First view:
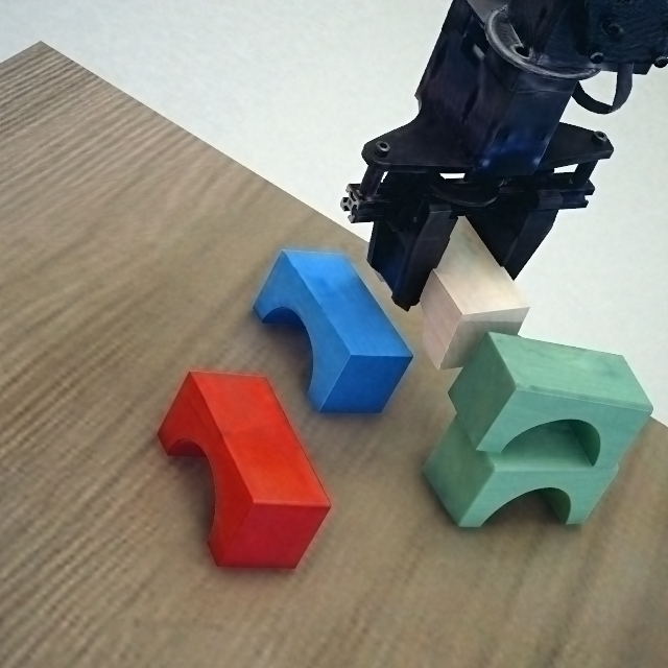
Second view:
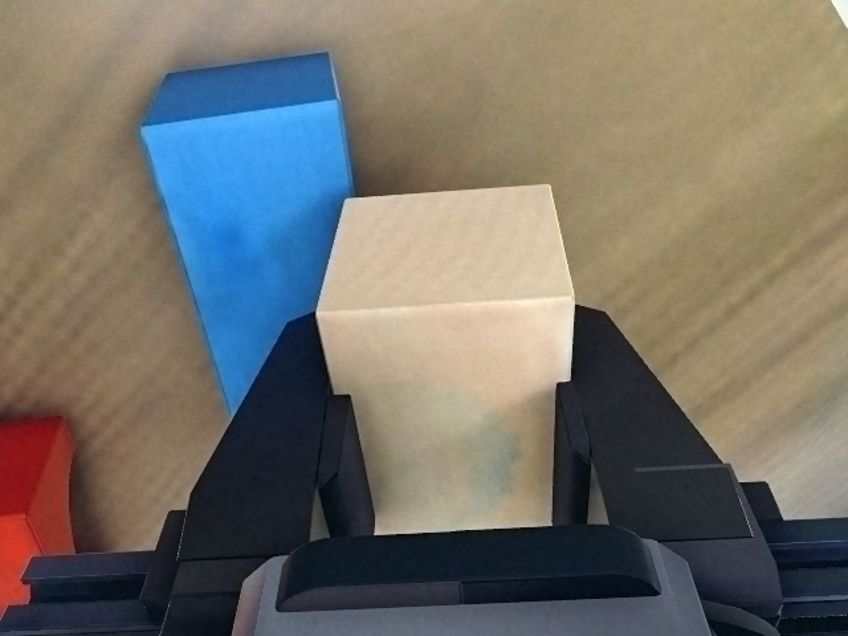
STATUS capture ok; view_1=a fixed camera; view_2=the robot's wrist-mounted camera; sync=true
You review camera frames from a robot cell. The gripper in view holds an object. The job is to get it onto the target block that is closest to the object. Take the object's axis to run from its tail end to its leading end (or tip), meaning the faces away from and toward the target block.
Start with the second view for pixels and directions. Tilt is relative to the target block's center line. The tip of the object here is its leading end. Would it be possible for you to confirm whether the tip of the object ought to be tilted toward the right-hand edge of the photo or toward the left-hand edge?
It ought to be tilted toward the left-hand edge.
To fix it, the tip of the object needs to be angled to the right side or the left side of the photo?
It needs to be angled to the left side.
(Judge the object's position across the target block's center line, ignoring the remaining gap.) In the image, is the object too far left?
No
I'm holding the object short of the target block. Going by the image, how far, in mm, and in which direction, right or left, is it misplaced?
27.6 mm, right
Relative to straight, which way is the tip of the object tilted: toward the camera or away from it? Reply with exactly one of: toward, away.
toward
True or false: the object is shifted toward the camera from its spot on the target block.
False
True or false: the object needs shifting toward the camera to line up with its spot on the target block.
True
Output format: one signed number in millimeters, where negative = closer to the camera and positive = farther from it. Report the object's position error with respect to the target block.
13.7
